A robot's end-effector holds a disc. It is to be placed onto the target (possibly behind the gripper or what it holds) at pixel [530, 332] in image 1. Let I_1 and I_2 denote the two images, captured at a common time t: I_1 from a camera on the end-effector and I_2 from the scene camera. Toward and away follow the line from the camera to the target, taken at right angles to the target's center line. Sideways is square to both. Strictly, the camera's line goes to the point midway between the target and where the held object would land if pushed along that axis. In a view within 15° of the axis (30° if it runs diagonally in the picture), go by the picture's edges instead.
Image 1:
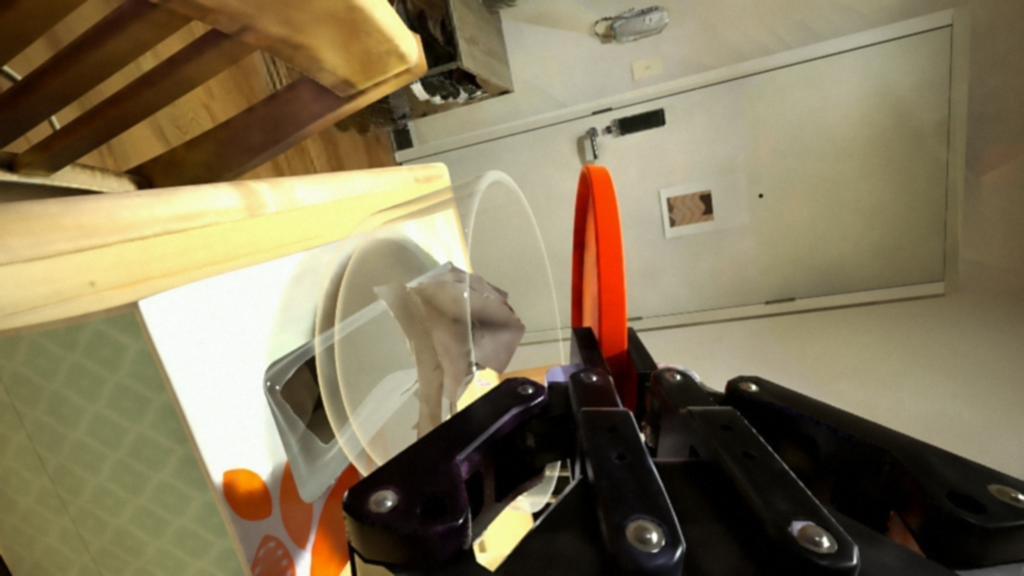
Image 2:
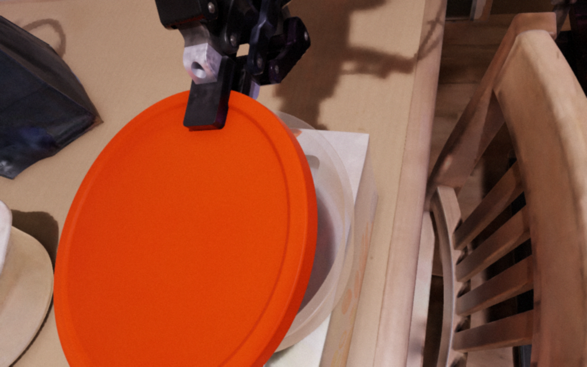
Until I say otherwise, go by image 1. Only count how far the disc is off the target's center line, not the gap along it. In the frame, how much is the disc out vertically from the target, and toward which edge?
1 mm, toward the bottom edge

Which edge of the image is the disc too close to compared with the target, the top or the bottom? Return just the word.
bottom

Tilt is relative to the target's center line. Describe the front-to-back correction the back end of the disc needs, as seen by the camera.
Leaning toward the camera

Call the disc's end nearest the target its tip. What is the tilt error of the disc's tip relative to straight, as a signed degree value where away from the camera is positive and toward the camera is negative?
-13°

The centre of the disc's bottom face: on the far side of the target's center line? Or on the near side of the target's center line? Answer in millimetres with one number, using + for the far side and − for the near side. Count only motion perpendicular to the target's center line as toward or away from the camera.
22

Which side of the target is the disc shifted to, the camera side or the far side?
The far side, 22 mm.

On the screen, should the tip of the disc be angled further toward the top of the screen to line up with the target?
No

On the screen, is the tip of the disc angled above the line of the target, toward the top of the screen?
Yes
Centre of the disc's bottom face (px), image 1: (580, 328)
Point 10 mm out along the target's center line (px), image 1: (550, 330)
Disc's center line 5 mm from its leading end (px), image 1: (590, 328)
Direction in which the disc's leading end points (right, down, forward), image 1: [-1.00, 0.00, 0.07]
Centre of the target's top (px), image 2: (218, 215)
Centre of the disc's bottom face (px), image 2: (173, 236)
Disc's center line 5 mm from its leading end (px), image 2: (166, 234)
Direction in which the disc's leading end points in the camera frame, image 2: [0.46, 0.31, 0.83]
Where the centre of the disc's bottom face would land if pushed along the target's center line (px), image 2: (192, 248)
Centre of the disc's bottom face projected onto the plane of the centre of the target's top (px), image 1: (541, 332)
